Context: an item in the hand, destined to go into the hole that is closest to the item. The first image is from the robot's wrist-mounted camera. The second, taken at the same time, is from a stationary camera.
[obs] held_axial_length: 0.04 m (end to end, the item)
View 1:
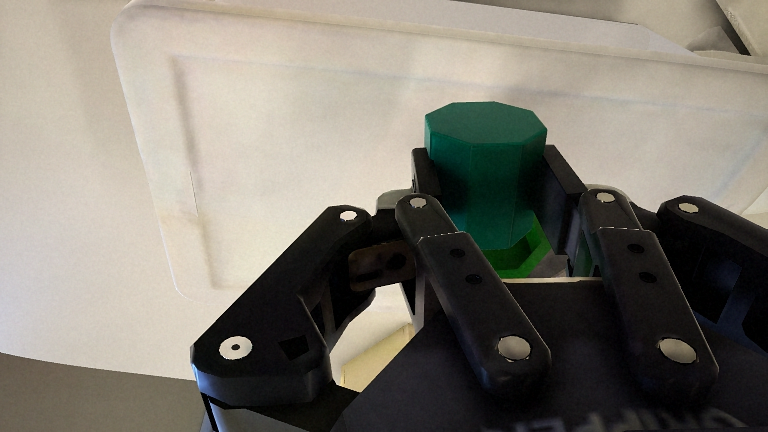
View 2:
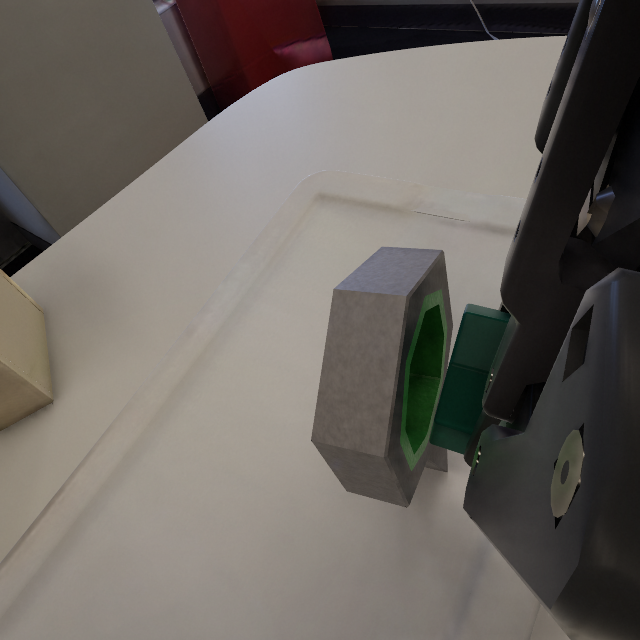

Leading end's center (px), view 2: [447, 371]
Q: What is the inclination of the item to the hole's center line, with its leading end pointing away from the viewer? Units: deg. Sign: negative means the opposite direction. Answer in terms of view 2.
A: -9
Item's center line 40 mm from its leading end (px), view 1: [484, 120]
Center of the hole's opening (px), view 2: [427, 377]
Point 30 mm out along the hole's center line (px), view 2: [545, 396]
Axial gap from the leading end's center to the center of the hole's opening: 4.8 mm
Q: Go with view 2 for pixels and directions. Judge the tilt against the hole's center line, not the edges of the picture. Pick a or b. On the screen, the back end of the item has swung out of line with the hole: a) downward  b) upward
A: a
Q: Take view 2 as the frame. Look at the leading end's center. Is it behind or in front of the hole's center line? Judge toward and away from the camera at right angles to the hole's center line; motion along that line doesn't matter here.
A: Behind
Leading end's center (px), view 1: [475, 220]
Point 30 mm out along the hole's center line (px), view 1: [491, 168]
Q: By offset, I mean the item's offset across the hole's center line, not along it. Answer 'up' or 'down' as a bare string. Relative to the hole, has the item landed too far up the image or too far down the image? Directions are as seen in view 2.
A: up
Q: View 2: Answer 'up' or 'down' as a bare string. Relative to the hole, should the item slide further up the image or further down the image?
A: down
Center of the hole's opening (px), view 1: [483, 230]
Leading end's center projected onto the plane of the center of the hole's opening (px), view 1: [474, 229]
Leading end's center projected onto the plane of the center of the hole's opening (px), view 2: [429, 368]
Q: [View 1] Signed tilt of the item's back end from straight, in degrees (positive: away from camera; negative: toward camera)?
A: +11°
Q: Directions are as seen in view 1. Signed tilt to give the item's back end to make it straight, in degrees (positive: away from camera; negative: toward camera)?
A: -11°
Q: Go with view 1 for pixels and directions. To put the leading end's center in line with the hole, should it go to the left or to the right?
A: Right
